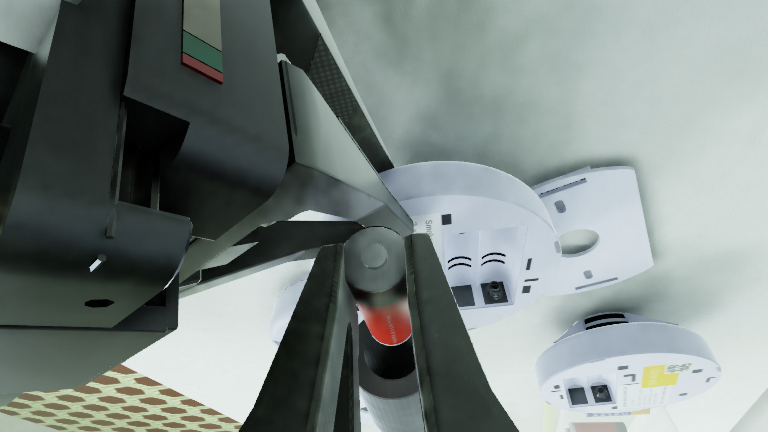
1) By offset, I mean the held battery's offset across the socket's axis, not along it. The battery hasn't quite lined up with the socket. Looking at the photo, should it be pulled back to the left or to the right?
It should be pulled back to the left.
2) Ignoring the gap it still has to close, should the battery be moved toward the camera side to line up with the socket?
Yes
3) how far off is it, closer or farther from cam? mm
farther, 5 mm
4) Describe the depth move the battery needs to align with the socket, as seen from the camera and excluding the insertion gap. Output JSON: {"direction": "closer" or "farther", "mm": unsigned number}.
{"direction": "closer", "mm": 5}
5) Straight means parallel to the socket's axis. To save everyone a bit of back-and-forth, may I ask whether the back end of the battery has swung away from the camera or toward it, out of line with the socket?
Toward
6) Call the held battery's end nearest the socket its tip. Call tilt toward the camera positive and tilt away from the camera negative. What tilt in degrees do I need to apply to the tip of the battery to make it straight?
+14°
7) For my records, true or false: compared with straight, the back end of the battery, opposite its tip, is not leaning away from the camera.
True
